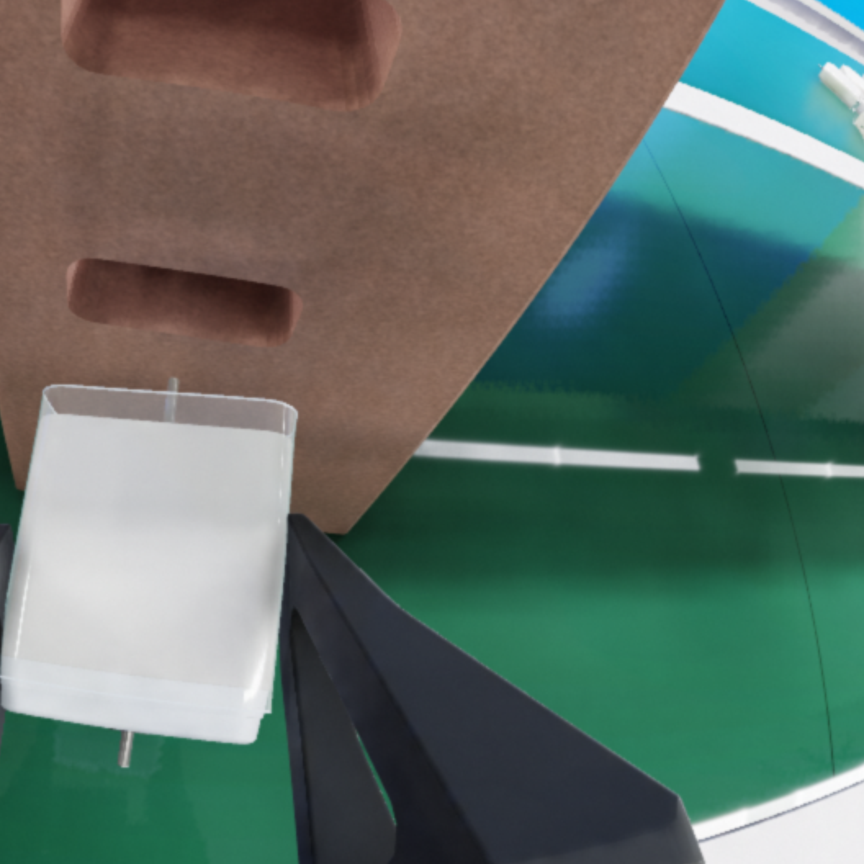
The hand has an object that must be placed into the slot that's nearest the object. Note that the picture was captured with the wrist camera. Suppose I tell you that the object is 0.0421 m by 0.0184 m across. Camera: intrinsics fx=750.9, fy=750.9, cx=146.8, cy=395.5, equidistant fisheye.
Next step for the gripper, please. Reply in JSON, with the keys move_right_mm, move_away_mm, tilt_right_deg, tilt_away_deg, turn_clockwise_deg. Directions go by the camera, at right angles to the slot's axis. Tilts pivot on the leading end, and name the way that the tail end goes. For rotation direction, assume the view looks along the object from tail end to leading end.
{"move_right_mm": -0.2, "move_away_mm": 0.0, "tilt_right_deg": 0, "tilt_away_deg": -9, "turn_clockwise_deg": 10}
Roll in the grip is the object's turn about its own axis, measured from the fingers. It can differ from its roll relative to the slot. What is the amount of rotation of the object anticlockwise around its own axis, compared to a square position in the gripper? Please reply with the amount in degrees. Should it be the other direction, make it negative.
+7
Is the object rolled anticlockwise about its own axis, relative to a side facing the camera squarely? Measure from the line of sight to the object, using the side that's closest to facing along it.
yes
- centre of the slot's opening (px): [182, 304]
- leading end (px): [174, 378]
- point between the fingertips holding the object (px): [146, 549]
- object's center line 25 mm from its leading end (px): [155, 522]
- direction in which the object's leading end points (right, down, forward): [0.13, -0.92, 0.37]
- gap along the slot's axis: 0.016 m
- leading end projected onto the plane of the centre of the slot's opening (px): [183, 304]
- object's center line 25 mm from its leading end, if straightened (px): [156, 515]
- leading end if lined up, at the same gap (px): [173, 378]
